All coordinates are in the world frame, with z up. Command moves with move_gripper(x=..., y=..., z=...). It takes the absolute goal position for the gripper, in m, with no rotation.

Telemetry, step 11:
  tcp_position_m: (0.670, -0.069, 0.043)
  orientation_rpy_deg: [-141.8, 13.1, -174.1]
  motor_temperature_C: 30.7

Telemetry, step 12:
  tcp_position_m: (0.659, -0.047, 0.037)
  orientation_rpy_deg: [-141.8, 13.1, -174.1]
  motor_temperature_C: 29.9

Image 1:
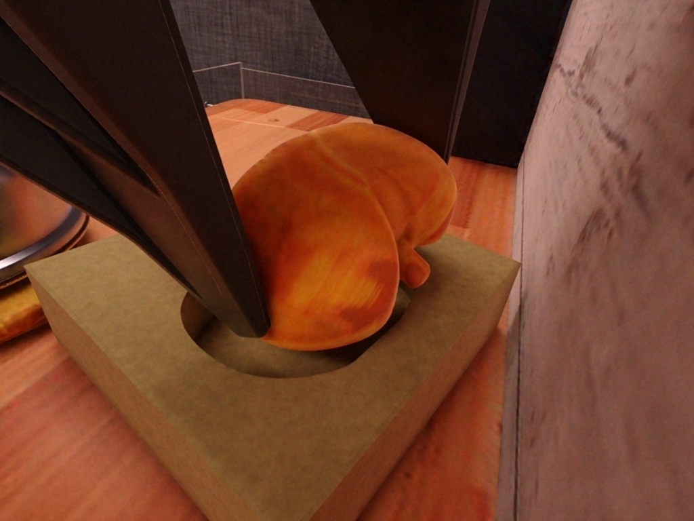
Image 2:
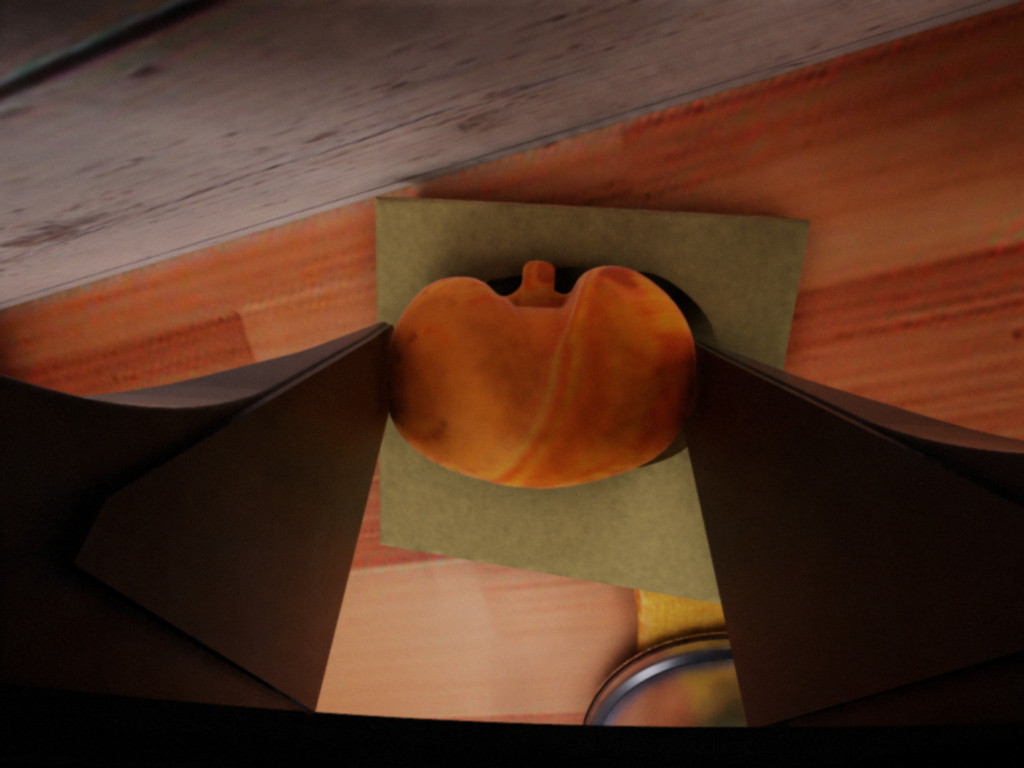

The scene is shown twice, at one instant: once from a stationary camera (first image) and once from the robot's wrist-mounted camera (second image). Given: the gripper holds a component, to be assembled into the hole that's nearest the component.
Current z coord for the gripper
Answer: 0.037

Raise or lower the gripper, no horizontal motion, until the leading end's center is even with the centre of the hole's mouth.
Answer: move_gripper(x=0.659, y=-0.047, z=0.028)

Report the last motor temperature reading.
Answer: 29.9 C
